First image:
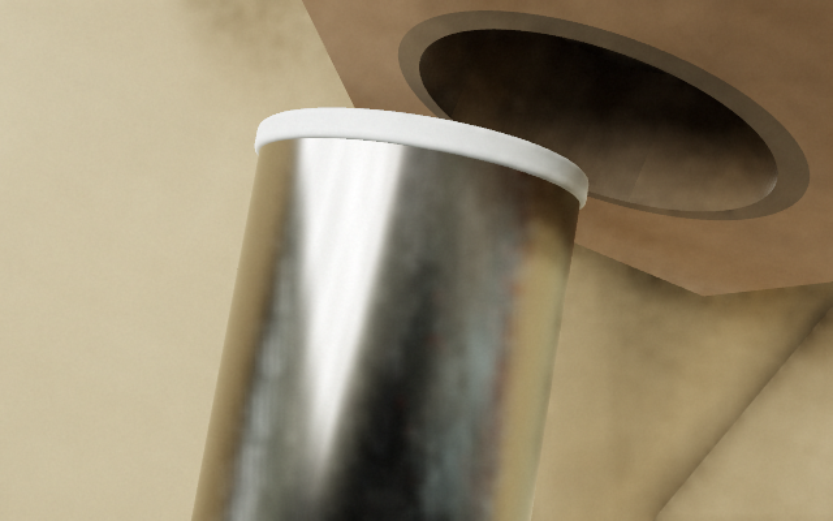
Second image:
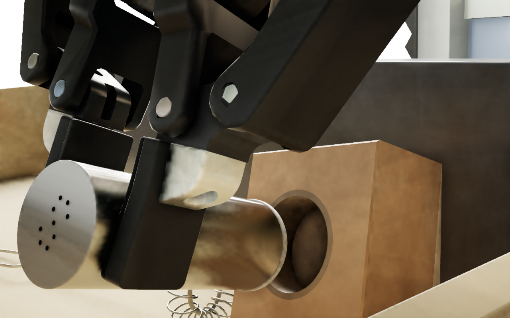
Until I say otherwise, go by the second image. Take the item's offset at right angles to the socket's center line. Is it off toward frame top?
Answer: No
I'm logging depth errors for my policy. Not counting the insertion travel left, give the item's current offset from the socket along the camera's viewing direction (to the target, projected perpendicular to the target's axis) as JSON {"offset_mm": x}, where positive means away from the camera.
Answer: {"offset_mm": 13.3}
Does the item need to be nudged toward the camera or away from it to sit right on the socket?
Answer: Toward it
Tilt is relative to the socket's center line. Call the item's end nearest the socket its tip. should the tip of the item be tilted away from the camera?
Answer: no
